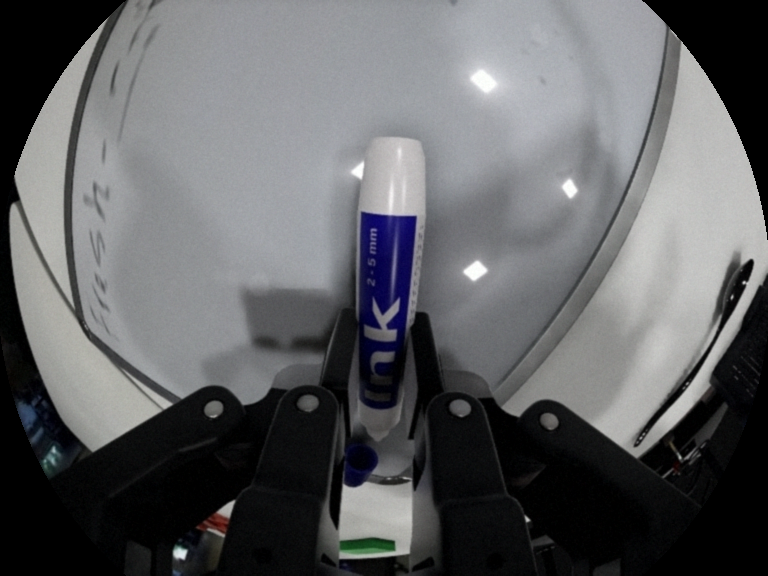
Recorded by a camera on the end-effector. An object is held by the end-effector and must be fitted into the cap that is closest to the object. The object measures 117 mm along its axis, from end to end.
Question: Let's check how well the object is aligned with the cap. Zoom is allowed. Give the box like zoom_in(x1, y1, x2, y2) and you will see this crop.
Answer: zoom_in(330, 400, 440, 510)
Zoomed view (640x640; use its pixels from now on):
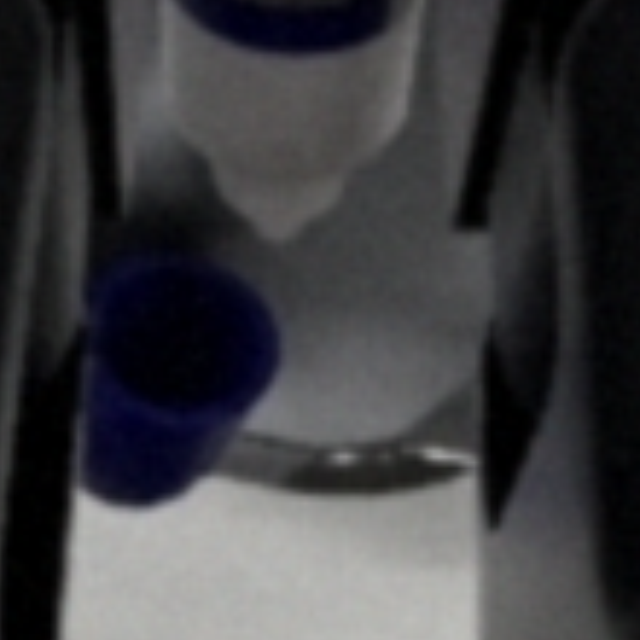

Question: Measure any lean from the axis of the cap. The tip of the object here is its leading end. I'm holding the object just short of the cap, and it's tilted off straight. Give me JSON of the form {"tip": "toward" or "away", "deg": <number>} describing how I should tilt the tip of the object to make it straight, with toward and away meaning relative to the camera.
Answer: {"tip": "toward", "deg": 4}

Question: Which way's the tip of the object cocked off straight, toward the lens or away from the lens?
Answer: Away

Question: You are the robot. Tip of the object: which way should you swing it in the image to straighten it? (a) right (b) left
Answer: b

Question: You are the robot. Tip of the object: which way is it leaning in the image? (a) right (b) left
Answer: a

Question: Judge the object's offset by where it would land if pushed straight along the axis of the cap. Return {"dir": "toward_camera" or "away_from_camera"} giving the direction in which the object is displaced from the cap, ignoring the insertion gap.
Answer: {"dir": "away_from_camera"}

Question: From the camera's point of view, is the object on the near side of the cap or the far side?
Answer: The far side.

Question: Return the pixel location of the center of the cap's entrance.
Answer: [178, 338]

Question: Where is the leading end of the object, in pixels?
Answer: [276, 220]

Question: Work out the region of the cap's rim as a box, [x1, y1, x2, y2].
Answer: [95, 268, 261, 410]

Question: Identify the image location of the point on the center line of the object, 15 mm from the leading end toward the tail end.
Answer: [284, 112]

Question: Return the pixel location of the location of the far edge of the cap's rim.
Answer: [208, 277]

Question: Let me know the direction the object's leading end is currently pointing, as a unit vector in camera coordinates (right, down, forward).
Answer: [-0.05, 0.91, 0.42]

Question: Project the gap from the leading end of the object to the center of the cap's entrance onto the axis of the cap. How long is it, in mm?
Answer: 21.4 mm

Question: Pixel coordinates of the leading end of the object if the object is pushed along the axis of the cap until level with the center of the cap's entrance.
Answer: [218, 339]

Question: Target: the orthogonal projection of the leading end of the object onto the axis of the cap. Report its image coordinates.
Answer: [231, 219]
